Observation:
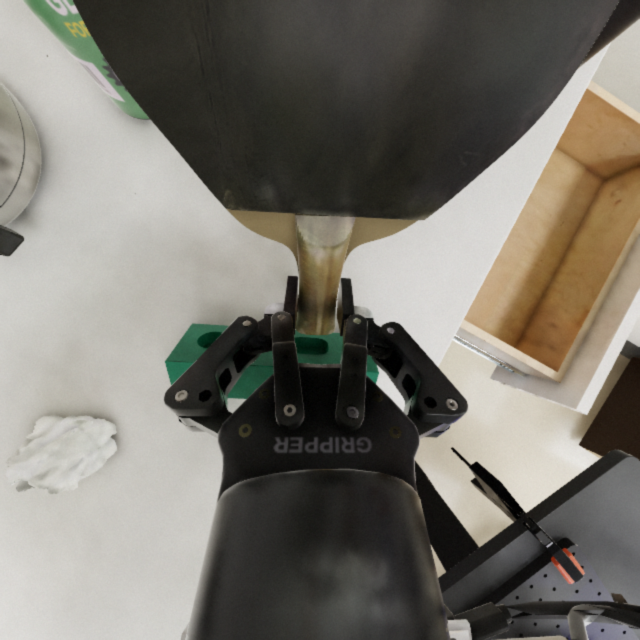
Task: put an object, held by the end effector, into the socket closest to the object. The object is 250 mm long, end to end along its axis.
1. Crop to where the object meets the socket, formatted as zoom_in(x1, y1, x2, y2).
zoom_in(190, 170, 410, 390)
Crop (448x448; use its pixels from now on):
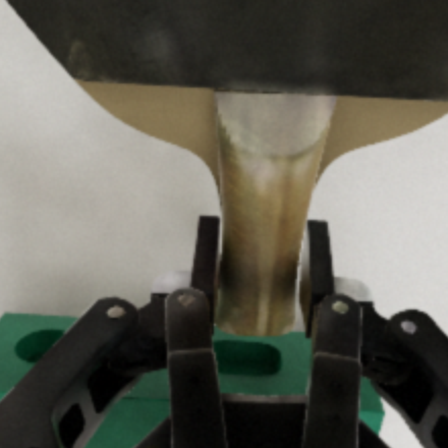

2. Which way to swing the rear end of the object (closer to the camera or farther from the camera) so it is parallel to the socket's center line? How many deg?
Farther, 23.3°

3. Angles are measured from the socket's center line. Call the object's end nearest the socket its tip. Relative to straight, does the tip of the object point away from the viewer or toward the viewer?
away

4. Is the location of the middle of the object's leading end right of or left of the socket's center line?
Right

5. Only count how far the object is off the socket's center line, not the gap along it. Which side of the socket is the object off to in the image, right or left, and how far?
Right, 3.3 mm

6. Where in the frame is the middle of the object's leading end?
(253, 315)

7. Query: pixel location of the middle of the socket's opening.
(240, 357)

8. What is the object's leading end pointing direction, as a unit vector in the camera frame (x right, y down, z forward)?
[-0.08, 0.58, 0.81]

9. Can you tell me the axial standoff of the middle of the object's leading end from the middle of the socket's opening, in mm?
20.7 mm

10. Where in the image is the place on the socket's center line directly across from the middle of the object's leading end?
(245, 315)

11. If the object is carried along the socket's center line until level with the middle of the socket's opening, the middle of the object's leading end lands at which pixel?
(248, 357)
